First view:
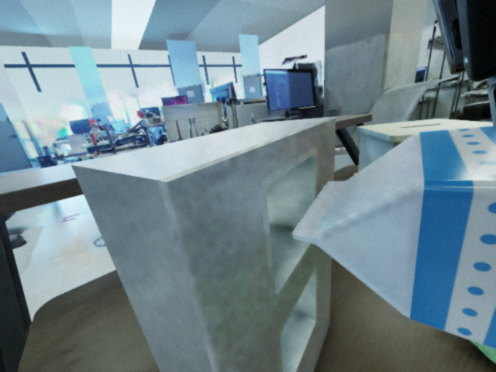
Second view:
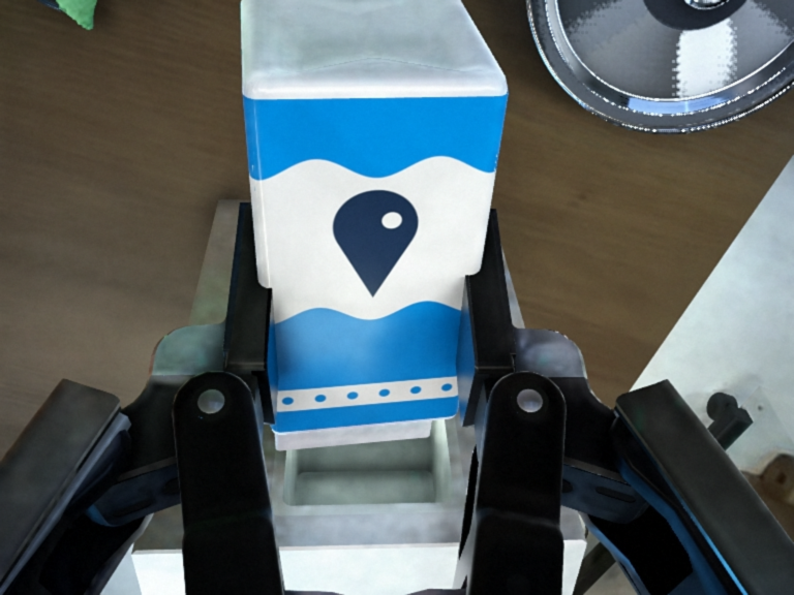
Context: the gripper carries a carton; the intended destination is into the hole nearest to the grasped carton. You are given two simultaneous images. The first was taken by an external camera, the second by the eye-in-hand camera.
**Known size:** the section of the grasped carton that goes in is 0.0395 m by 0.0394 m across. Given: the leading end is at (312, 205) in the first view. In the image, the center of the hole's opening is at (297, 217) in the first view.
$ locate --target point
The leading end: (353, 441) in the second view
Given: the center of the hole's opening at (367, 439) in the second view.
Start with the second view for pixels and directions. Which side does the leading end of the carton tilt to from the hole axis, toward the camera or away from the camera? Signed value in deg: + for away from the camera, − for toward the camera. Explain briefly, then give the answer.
Leading end at (353, 441)
50 mm back along its center line: (357, 288)
If it were straight, that would be at (354, 278)
The difference has a component of 10.0 px toward the camera
At about 2.82 px/mm, that's 10.0 / 2.82 = 3.5 mm
Its rear end leans asin(3.5 / 50) = 4° that way, so its leading end points away from the camera
=> +4
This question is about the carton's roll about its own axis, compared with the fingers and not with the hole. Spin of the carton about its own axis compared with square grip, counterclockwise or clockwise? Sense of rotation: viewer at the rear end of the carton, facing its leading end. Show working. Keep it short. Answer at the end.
Across its leading end, its midline runs from (276, 448) to (427, 434)
Square in the fingers, that would run from (277, 441) to (429, 441)
So it's rolled about 6° counterclockwise
=> counterclockwise
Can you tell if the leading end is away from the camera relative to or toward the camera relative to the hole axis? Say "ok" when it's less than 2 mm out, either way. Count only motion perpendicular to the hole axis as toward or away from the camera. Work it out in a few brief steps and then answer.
The second view: leading end at (353, 441), hole at (367, 439)
The first view: leading end at (312, 205), hole at (297, 217)
Let g be the gap along the axis, d the offset away from the second view's camera, and s the offset to the right in the second view
s ≈ -3.6 mm
In the second view it looks -0.4 mm out along the axis: 0.68 g + 0.73 d + 0.01 s = -0.4
In the first view it looks -5.7 mm across the axis (down is positive): 0.86 d + 0.51 s = -5.7
Solving: g = 4.3 mm, d = -4.5 mm
=> toward
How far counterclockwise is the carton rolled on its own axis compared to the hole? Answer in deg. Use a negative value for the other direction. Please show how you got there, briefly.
Across its leading end, its midline runs from (276, 448) to (427, 434)
Matched to the hole, that would run from (276, 441) to (428, 440)
So it's rolled about 6° counterclockwise
=> +6
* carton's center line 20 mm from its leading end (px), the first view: (373, 212)
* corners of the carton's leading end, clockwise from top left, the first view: (326, 180), (327, 186), (291, 239), (290, 231)
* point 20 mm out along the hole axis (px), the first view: (355, 230)
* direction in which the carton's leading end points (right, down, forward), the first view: [-0.79, -0.05, 0.61]
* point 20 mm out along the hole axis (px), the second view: (368, 382)
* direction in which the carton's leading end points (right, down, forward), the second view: [-0.05, 0.75, 0.66]
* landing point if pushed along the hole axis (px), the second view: (353, 453)
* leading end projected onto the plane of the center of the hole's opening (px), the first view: (301, 203)
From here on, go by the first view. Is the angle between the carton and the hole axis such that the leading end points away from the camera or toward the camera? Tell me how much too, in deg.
3 degrees away
